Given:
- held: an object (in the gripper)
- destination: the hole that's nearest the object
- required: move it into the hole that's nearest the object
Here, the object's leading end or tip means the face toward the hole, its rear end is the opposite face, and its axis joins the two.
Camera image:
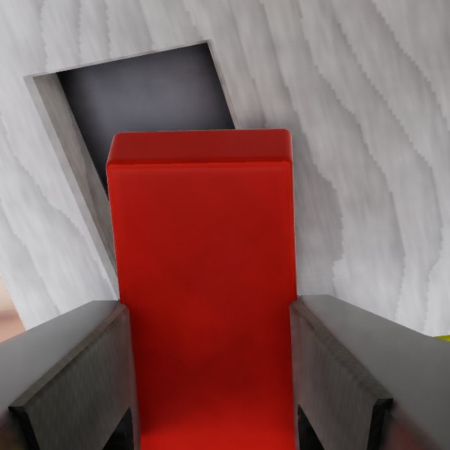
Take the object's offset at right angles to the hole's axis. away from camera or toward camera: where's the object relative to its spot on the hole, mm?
away from camera, 0.8 mm
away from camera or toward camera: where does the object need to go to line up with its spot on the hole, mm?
toward camera, 0.8 mm
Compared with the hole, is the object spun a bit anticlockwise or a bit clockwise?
clockwise
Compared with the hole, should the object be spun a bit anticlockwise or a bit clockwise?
anticlockwise
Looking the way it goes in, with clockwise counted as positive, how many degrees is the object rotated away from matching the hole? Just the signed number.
+12
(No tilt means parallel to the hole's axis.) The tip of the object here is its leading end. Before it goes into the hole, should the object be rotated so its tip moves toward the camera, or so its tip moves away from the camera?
It should be rotated so its tip moves toward the camera.
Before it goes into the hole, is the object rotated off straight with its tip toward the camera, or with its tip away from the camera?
It's rotated with its tip away from the camera.
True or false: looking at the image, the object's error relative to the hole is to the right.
True
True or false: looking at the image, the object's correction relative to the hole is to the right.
False
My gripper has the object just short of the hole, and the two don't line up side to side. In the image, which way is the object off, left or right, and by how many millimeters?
Right, 5.9 mm
